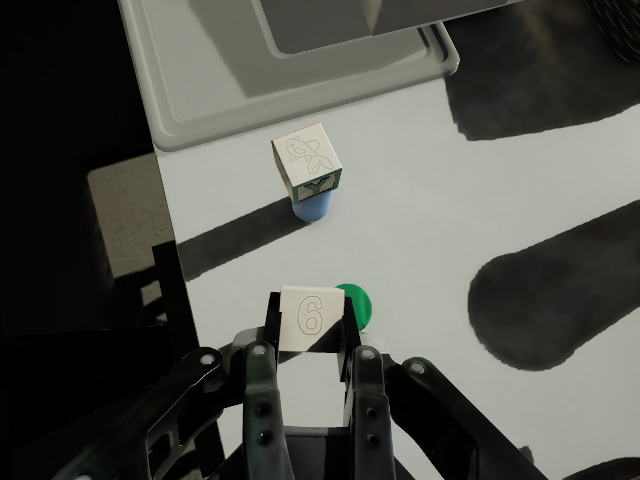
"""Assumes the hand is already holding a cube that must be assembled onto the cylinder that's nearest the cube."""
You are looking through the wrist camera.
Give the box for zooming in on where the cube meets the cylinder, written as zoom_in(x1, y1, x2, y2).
zoom_in(180, 220, 380, 420)
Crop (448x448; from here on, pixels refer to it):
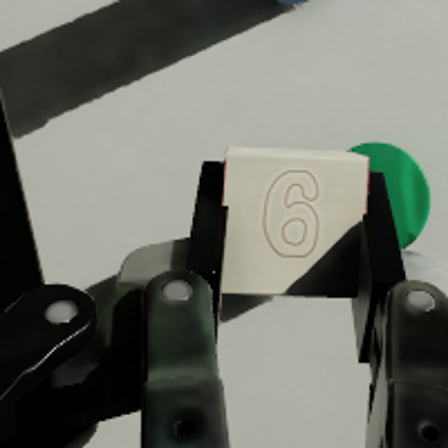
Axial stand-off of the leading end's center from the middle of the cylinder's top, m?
Hard to tell from nearly end-on: probably 0.0000 to 0.0190 m. A side view would settle it.
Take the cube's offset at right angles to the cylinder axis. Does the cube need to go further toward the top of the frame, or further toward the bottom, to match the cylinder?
Further toward the top
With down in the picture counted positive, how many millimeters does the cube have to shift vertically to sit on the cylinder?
-2.8 mm
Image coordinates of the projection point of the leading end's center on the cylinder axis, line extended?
(379, 197)
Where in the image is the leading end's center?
(285, 208)
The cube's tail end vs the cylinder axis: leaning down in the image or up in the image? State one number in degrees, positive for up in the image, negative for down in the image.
-8
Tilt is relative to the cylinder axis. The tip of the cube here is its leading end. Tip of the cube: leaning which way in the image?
Left
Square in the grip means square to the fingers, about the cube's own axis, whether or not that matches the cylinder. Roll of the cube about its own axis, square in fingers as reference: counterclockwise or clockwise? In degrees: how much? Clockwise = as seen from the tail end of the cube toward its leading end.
Counterclockwise, 1°
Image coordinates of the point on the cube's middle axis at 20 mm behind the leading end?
(290, 219)
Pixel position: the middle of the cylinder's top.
(376, 198)
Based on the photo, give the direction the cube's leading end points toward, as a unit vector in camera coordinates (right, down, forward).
[-0.10, 0.09, 0.99]
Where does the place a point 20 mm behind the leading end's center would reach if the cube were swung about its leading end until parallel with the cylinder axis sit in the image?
(285, 207)
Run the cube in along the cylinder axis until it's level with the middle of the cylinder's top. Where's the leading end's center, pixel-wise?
(285, 209)
